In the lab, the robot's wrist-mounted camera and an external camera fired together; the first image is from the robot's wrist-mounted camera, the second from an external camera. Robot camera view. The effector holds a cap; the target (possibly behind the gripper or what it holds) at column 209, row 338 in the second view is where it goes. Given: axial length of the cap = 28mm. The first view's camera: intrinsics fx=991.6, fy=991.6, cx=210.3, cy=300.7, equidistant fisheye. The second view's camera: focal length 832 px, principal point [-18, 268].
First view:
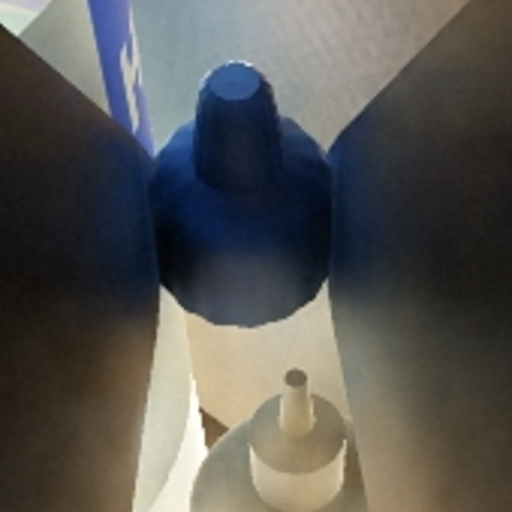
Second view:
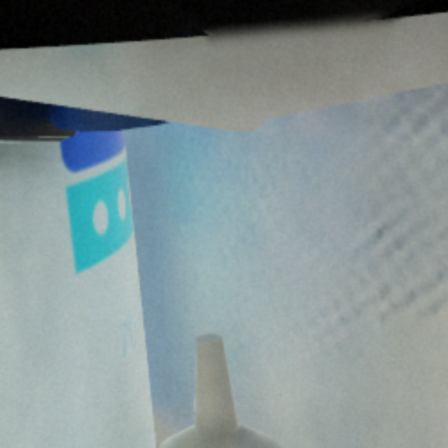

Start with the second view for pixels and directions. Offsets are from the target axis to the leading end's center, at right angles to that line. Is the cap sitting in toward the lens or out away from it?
out
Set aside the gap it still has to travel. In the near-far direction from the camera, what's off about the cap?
It's too far from the camera.
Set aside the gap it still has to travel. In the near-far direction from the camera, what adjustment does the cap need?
Move it nearer the camera.
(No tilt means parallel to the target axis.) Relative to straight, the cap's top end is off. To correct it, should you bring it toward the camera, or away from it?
away
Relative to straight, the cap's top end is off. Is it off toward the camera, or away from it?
toward
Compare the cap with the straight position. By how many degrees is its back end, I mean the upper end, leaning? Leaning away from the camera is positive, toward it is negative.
-10°
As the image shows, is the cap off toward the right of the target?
No
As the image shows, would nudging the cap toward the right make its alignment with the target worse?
No
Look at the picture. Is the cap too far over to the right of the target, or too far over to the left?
left
